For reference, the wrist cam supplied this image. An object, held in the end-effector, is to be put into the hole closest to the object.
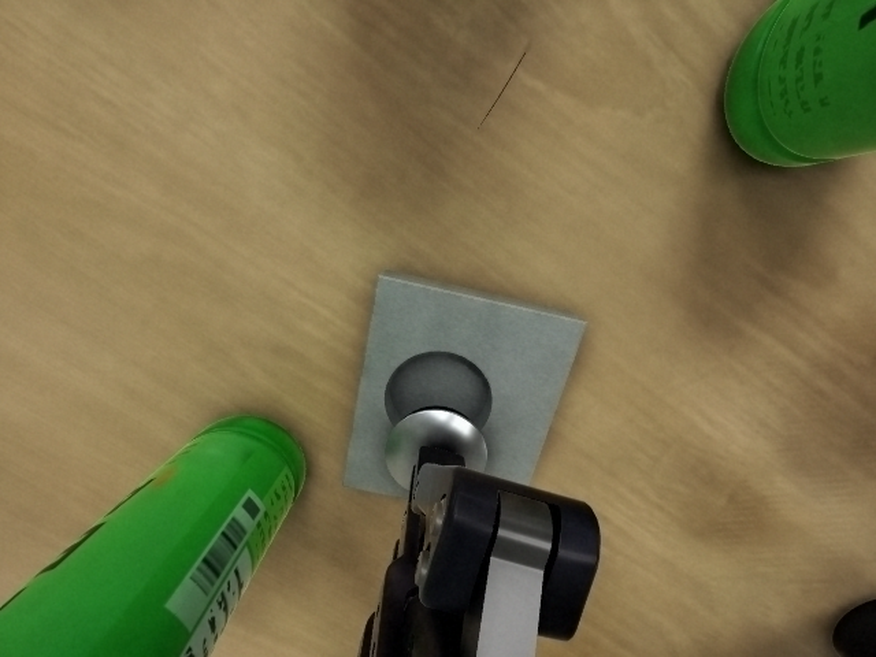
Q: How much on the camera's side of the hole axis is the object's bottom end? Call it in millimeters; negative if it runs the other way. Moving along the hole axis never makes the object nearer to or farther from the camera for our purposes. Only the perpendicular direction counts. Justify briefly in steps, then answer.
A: Leading end at (436, 445), hole at (438, 401)
Gap along the axis ≈ 1.5 mm
Pushed straight in, it lands at (436, 443)
Its miss has a component of 41.6 px further from the camera
Scale that way ≈ 1.72 px/mm
Offset = 41.6 / 1.72 = 24.2 mm
Answer: -24.2
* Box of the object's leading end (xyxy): [392, 405, 480, 482]
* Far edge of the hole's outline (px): (435, 448)
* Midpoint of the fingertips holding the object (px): (438, 465)
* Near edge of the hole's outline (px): (441, 351)
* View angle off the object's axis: 35°
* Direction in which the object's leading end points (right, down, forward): [0.02, -0.27, 0.96]
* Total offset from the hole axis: 24.2 mm
